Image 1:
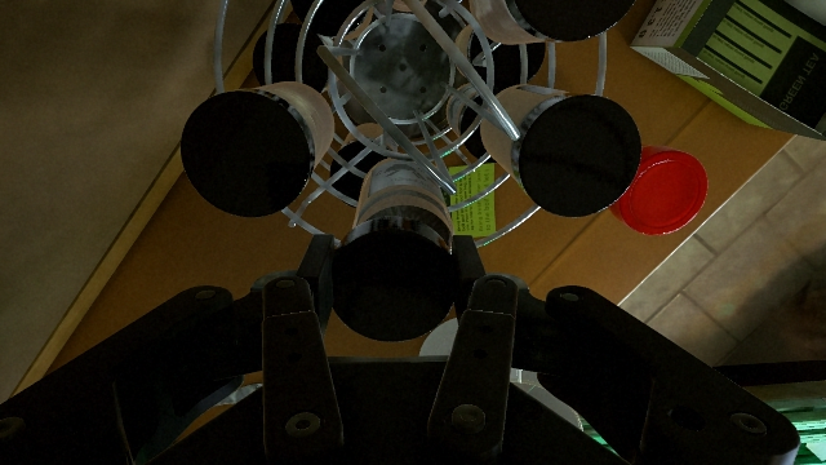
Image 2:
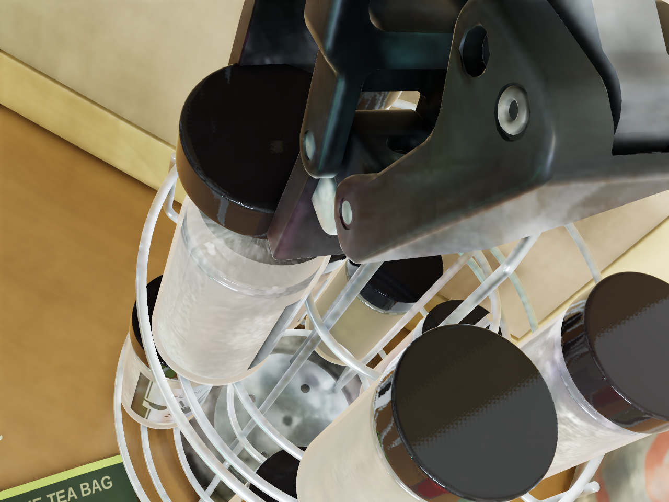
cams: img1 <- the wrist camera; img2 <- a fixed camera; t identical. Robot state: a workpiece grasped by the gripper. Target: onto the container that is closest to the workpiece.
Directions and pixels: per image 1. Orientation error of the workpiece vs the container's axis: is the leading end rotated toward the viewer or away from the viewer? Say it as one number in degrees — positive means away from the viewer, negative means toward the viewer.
-4
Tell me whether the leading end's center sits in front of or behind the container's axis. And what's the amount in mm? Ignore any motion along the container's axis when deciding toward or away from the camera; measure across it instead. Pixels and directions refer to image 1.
Behind, 2.7 mm
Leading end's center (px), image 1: (392, 272)
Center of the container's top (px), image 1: (403, 241)
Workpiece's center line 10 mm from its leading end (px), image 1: (392, 286)
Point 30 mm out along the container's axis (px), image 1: (405, 272)
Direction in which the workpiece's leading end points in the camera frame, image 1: [-0.03, -0.40, 0.91]
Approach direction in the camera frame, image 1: [-0.04, -0.34, 0.94]
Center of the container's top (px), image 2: (260, 224)
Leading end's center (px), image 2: (266, 162)
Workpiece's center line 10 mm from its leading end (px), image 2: (273, 138)
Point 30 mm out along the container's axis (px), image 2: (288, 162)
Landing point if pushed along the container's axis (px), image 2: (246, 211)
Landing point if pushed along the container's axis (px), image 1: (392, 248)
